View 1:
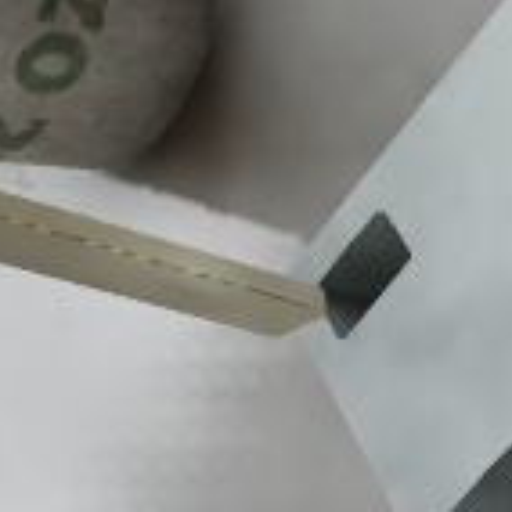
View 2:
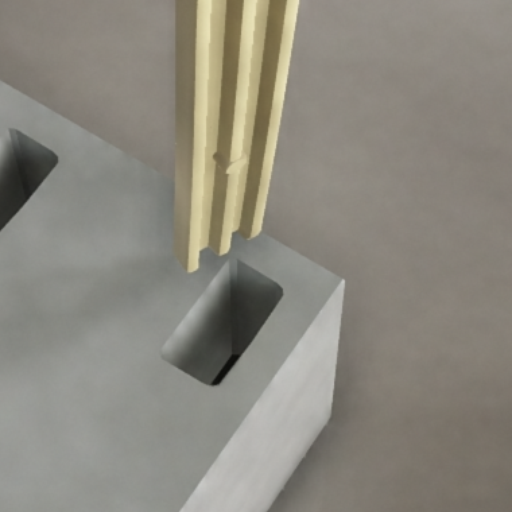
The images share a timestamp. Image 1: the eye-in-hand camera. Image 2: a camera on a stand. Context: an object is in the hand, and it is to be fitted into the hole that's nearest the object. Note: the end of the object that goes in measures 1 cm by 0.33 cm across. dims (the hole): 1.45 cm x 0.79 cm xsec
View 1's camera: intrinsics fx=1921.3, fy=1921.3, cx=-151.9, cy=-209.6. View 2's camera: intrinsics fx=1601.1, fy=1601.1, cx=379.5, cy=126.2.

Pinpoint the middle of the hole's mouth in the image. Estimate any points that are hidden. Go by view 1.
(361, 273)
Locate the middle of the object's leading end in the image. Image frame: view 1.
(300, 313)
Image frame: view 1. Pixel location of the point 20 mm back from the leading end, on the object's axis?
(153, 270)
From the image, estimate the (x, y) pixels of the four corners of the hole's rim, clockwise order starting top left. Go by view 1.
(381, 203), (413, 256), (340, 343), (311, 290)
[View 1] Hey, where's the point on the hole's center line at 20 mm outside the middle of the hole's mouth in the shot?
(222, 248)
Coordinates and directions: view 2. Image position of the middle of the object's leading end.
(217, 245)
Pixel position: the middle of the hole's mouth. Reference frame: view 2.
(223, 321)
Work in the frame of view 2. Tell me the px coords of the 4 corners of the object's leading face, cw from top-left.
(171, 255), (247, 212), (262, 234), (186, 278)
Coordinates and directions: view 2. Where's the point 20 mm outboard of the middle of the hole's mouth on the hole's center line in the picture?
(220, 236)
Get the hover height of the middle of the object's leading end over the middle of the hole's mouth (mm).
8.0 mm
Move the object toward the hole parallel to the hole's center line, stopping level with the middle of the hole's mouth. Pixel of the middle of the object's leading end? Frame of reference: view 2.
(218, 278)
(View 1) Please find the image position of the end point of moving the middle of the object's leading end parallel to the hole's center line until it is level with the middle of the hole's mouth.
(354, 322)
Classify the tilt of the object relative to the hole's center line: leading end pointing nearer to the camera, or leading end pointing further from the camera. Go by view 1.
Nearer
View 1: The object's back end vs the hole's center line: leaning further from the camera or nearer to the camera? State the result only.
Further
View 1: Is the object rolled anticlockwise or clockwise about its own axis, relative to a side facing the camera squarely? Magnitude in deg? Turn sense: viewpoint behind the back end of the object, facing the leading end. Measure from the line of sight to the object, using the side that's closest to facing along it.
Anticlockwise, 28°
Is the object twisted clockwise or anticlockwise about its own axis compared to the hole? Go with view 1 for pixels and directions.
Clockwise
